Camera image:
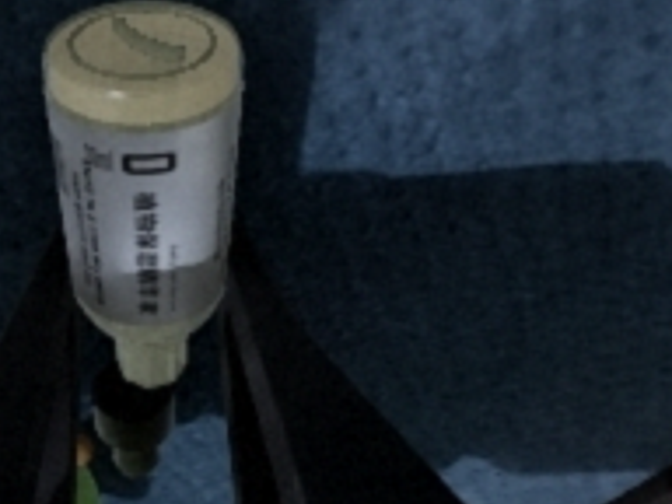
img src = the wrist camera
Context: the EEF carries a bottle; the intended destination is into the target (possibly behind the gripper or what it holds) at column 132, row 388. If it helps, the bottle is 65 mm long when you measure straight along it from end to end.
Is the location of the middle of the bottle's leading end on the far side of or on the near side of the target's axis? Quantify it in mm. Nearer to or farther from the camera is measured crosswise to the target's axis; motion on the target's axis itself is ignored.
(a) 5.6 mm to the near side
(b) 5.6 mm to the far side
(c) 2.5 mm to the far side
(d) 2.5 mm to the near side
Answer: d
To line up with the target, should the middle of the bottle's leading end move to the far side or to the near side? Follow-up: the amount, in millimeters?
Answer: Far side, 2.5 mm
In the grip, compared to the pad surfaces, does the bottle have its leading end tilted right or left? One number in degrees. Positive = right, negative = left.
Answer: +0.3
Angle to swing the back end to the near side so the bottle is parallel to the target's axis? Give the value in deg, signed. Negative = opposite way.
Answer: +0.4
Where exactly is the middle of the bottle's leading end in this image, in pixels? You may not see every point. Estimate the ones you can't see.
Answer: [151, 361]
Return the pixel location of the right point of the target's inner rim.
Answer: [167, 386]
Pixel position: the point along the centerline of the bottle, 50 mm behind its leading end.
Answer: [144, 139]
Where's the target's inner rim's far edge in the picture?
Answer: [131, 362]
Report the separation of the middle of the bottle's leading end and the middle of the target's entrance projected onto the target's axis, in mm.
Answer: 11.5 mm
